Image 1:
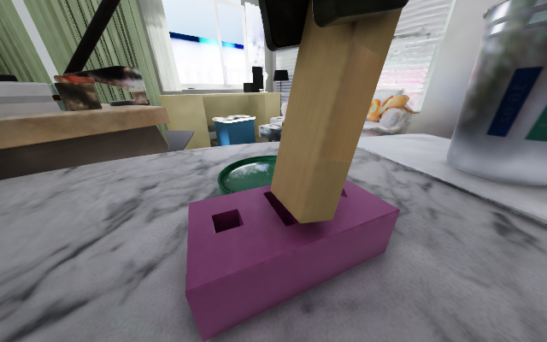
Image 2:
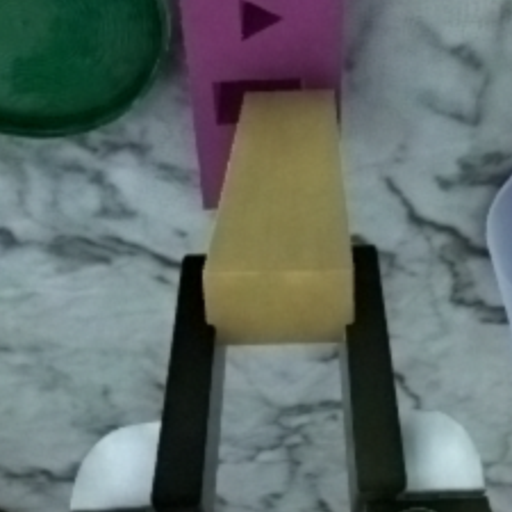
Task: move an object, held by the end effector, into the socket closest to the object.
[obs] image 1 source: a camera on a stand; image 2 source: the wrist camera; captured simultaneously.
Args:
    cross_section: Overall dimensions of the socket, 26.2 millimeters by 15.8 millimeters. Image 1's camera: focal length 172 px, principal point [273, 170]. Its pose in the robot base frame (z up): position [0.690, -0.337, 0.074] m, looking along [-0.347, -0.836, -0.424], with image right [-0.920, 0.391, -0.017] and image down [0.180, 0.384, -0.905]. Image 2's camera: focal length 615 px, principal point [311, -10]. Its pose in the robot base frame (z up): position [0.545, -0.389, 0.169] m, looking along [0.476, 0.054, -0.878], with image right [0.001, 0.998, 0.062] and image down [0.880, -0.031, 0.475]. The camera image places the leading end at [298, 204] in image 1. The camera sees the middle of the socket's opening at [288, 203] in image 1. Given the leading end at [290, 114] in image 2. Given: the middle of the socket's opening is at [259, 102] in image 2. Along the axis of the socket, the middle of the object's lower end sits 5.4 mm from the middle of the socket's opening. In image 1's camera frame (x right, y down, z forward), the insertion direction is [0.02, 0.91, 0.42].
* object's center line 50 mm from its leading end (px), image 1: [333, 67]
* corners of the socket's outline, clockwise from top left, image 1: [262, 193], [290, 186], [320, 215], [286, 226]
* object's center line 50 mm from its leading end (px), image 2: [284, 221]
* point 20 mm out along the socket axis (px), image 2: [258, 150]
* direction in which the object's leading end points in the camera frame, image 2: [-0.01, -0.25, 0.97]
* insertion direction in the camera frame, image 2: [-0.06, -0.47, 0.88]
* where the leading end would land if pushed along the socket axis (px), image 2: [289, 102]
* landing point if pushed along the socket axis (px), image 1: [297, 214]
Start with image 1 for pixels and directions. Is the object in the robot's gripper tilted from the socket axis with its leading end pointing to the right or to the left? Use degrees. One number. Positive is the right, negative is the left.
-11
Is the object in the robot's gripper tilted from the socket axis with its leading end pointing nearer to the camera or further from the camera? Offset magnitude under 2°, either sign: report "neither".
nearer
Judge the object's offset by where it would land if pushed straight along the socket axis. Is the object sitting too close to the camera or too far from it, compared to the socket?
Too close
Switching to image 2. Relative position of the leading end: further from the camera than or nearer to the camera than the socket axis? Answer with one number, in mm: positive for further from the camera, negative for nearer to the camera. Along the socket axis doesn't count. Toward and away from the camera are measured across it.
0.3
